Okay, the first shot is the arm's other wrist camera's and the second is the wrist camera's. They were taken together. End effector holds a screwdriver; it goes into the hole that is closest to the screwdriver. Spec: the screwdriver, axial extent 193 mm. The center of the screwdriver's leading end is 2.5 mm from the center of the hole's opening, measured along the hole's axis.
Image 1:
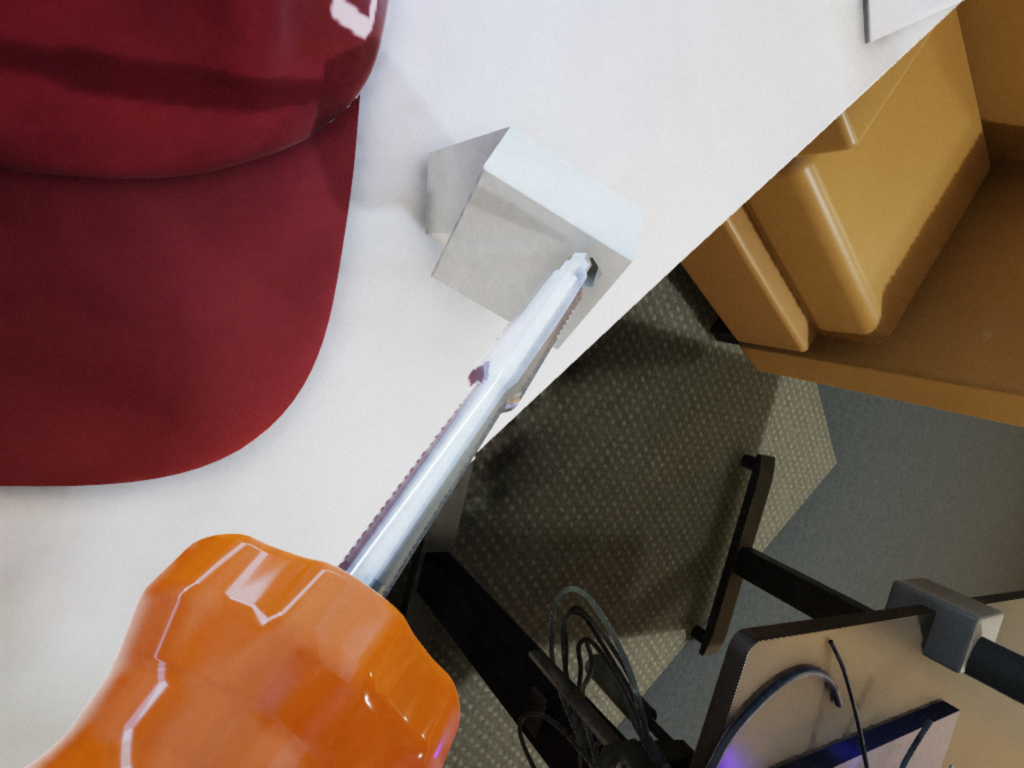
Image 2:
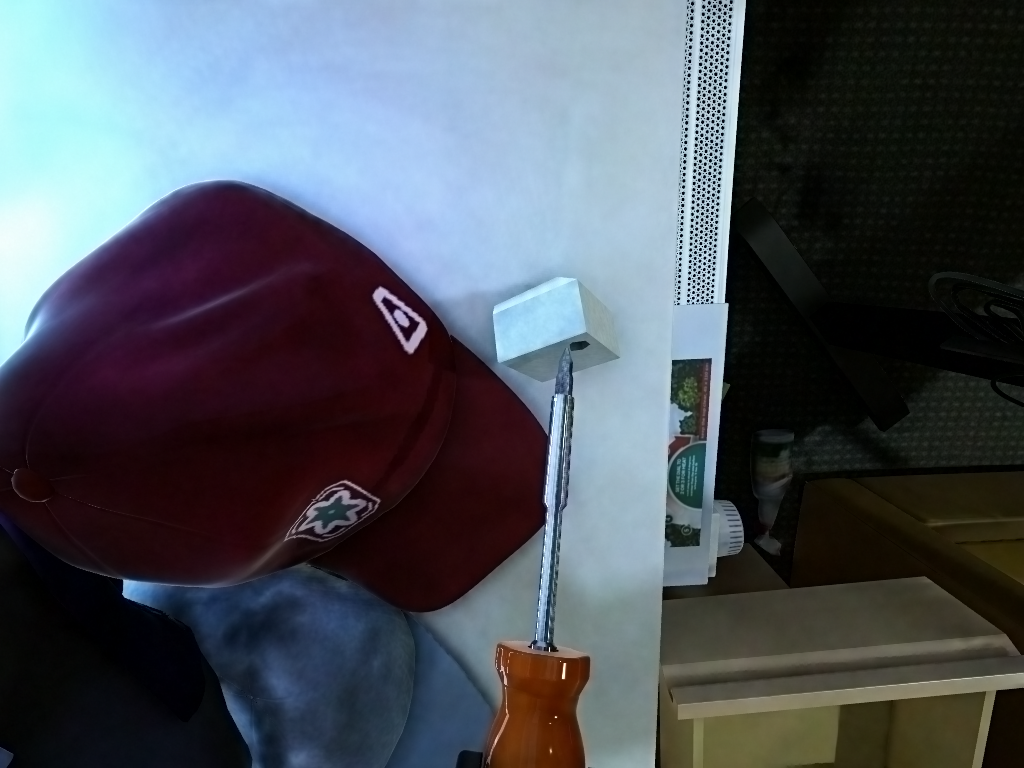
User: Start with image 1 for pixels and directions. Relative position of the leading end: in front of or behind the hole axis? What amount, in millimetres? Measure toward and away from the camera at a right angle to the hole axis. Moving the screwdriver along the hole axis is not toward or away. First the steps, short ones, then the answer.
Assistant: Image 1: leading end at [585, 254], hole at [582, 271]
Image 2: leading end at [567, 348], hole at [577, 346]
Let g be the gap along the axis, d the offset away from image 1's camera, and s the offset to the right in image 1
s ≈ -0.4 mm
In image 1 it looks -4.0 mm out along the axis: 0.59 g + 0.81 d = -4.0
In image 2 it looks 0.3 mm out along the axis: 0.92 g + 0.31 d - 0.24 s = 0.3
Solving: g = 2.5 mm, d = -6.8 mm
=> 6.8 mm in front
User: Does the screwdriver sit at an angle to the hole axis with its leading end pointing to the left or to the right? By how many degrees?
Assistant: 6° right
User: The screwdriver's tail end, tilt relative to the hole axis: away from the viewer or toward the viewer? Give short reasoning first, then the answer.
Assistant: Leading end at [585, 254]
50 mm back along its center line: [518, 353]
If it were straight, that would be at [534, 404]
The difference has a component of 37.5 px toward the viewer
At about 3.77 px/mm, that's 37.5 / 3.77 = 9.9 mm
Its tail end leans asin(9.9 / 50) = 11° that way, so its leading end points away from the viewer
=> toward
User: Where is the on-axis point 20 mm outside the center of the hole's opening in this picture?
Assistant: [565, 320]
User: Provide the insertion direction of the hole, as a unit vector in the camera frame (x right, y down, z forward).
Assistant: [0.27, -0.70, 0.66]
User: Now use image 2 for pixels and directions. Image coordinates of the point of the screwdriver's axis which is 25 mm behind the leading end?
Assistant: [562, 406]
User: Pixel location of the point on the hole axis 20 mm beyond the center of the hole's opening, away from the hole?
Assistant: [585, 391]
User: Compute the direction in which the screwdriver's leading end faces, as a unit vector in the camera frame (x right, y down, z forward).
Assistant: [0.11, -0.92, 0.38]
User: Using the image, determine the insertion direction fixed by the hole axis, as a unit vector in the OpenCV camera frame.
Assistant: [-0.11, -0.94, 0.33]
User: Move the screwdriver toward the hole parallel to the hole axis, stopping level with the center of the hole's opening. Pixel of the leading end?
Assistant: [566, 343]
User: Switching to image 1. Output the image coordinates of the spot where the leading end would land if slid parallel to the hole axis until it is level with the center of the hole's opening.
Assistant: [587, 249]
